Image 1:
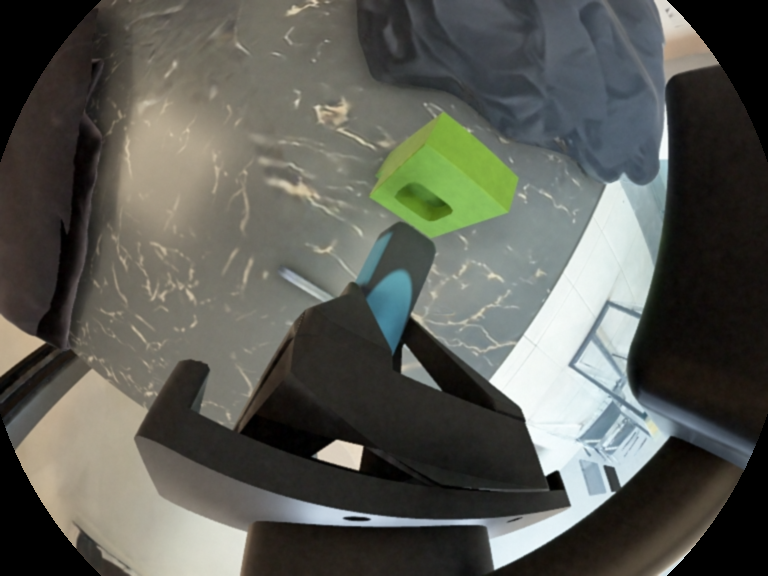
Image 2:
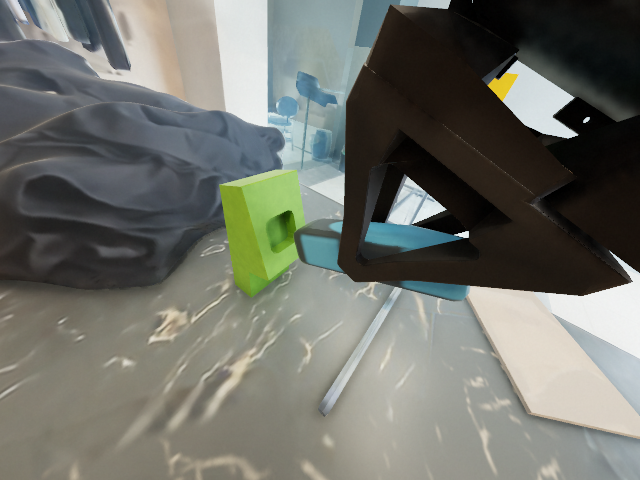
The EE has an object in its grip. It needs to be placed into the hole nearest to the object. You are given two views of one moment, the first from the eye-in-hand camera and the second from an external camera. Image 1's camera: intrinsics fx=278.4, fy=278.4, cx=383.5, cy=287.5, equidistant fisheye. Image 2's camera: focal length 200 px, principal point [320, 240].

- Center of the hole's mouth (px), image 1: [422, 203]
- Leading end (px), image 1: [410, 236]
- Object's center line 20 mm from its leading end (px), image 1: [394, 269]
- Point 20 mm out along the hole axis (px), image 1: [406, 234]
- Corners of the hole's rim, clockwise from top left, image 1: [390, 196], [413, 178], [457, 211], [429, 223]
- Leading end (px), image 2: [305, 239]
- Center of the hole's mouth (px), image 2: [282, 231]
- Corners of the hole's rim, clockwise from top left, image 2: [263, 221], [292, 207], [298, 240], [273, 256]
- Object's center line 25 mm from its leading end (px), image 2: [336, 244]
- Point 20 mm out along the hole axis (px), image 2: [304, 237]
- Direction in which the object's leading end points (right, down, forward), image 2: [-0.78, -0.12, 0.61]
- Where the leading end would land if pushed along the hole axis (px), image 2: [287, 235]
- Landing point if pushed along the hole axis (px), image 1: [423, 209]
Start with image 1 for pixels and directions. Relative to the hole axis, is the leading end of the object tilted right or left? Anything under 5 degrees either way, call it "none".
none
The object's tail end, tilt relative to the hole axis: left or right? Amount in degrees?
1 degree right
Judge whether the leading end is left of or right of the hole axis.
Right
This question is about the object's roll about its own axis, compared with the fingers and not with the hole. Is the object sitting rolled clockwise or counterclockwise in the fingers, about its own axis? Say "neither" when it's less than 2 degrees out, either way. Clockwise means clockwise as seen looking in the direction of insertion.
neither
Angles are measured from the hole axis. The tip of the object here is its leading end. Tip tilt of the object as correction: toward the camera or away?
As correction, the tip should be tilted 5° toward the camera.
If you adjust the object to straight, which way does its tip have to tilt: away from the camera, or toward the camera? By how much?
Toward the camera, 5 degrees
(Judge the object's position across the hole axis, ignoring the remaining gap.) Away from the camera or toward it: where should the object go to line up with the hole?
Toward it
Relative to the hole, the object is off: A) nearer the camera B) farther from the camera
B
